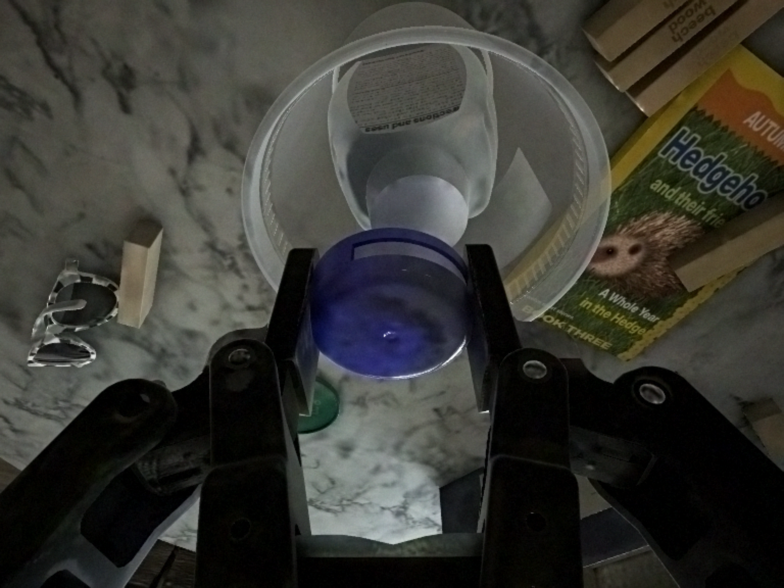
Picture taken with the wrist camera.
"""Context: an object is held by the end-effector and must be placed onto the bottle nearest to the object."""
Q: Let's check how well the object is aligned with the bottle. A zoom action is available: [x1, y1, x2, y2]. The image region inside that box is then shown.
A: [250, 120, 570, 440]
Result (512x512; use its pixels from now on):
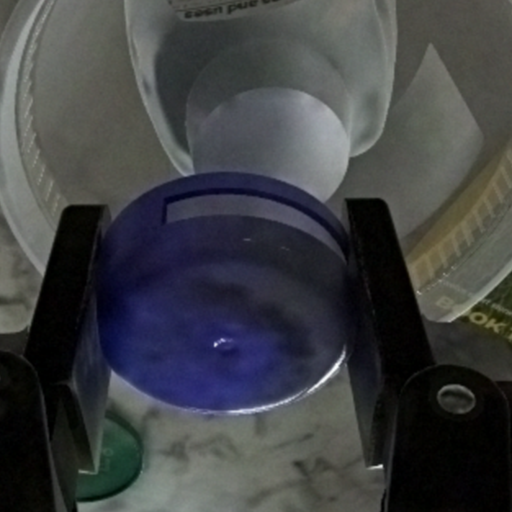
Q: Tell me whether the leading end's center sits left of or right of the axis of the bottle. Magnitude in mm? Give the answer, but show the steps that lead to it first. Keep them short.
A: Leading end at x=226, y=270, bottle at x=270, y=159
Gap along the axis ≈ 35.2 mm
Pushed straight on, it lands at x=227, y=155
Its miss has a component of 42.5 px left
Scale that way ≈ 5.17 px/mm
Offset = 42.5 / 5.17 = 8.2 mm
Answer: Left, 8.2 mm
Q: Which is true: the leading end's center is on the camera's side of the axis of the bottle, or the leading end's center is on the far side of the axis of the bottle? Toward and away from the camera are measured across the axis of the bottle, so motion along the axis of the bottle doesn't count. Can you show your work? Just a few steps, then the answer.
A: Leading end at x=226, y=270, bottle at x=270, y=159
Gap along the axis ≈ 35.2 mm
Pushed straight on, it lands at x=227, y=155
Its miss has a component of 5.2 px towards the camera
Scale that way ≈ 4.48 px/mm
Offset = 5.2 / 4.48 = 1.2 mm
Answer: Camera's side
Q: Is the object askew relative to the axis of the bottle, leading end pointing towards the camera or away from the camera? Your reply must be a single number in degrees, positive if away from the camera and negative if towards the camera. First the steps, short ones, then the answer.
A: If it were straight, the object would be seen about 39° from end-on
It's seen about 45° from end-on
Its tail end leans 45 - 39 = 6° away from the camera, so its leading end points towards the camera
Answer: -6
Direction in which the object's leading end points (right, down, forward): [0.00, -0.71, 0.70]
